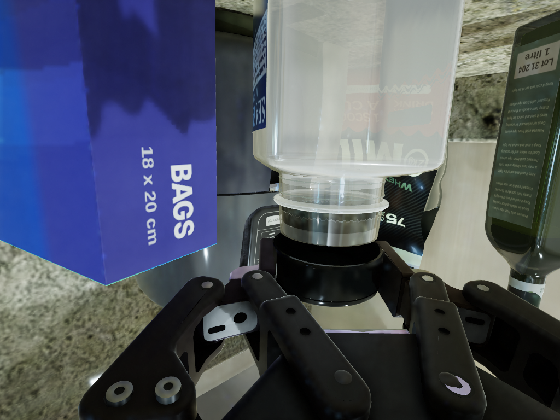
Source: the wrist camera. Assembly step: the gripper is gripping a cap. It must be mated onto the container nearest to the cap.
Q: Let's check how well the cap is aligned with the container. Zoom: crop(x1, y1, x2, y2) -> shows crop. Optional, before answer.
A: crop(210, 170, 410, 370)
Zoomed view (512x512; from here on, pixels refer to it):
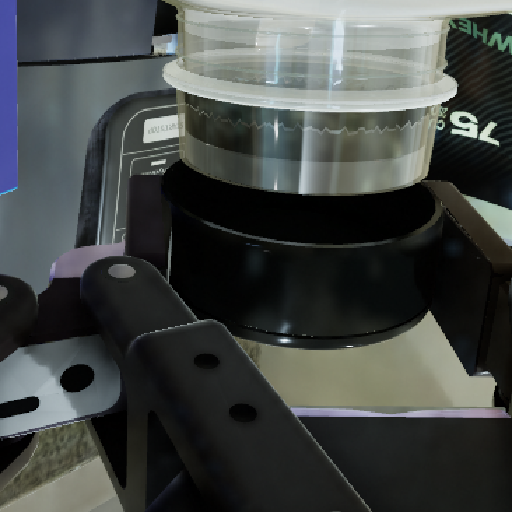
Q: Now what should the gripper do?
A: Swing the cap's tail end 3° toward the camera, pivoting on its leading end. Move the cap 3.9 mm away from the camera. Then guide it straight on.
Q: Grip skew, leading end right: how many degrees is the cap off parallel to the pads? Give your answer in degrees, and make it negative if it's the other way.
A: 0
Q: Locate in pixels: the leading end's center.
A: (298, 187)
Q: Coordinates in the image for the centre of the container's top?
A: (301, 157)
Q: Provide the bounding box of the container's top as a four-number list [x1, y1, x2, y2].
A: [179, 128, 429, 195]
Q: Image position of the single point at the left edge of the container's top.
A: (179, 148)
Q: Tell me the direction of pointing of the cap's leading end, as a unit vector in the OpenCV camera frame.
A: [0.04, -0.96, -0.26]
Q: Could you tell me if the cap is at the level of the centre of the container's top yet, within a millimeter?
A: no
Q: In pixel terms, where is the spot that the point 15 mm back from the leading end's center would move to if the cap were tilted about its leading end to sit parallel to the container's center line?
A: (294, 259)
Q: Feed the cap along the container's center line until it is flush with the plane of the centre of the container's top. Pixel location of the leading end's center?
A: (299, 162)
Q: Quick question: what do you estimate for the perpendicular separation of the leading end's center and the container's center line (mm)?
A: 4.0 mm
